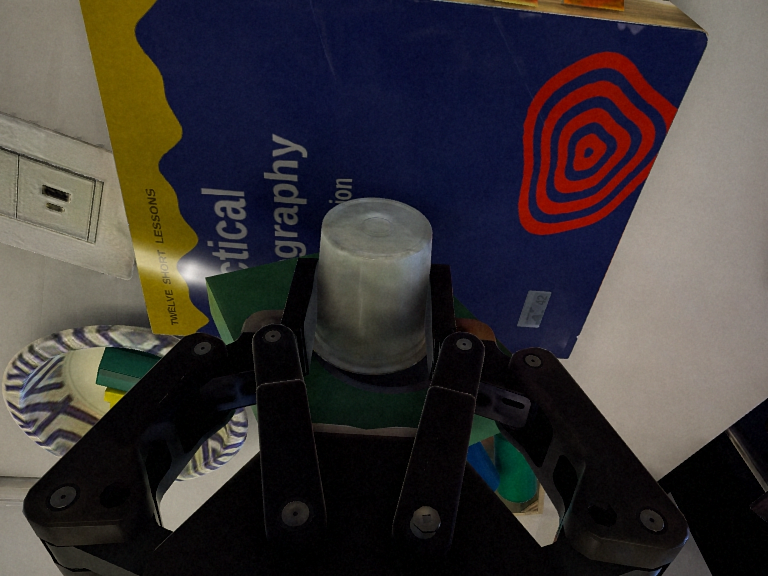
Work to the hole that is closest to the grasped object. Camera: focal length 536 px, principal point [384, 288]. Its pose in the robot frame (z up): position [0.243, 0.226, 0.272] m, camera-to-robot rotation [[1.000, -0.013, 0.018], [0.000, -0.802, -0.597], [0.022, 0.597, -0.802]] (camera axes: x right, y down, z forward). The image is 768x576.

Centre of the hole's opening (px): [386, 336]
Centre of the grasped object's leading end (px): [370, 324]
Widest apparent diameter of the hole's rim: 136 px
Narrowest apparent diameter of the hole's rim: 91 px
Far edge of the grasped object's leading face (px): [374, 282]
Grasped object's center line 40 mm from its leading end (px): [376, 238]
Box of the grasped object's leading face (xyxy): [304, 282, 435, 375]
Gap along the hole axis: 2 mm
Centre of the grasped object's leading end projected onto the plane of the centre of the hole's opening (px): [370, 327]
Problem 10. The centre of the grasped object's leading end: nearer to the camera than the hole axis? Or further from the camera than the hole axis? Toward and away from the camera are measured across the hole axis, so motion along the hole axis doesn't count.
Further
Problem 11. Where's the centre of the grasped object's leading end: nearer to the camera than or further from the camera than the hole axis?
Further
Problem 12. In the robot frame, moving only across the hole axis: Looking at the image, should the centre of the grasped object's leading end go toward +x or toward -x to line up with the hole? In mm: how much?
+x, 6 mm
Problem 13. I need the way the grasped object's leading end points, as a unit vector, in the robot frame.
[-0.07, -1.00, -0.06]
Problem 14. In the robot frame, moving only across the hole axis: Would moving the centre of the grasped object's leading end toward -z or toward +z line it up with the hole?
+z
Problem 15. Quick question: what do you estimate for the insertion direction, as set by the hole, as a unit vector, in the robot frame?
[-0.07, -1.00, 0.00]
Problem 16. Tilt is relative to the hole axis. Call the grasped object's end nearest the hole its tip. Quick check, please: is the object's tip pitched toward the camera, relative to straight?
No
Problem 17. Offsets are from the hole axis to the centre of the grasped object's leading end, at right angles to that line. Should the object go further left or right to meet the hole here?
right
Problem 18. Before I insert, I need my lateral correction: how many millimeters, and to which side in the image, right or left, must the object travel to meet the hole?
6 mm, right
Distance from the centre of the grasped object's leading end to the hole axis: 8 mm
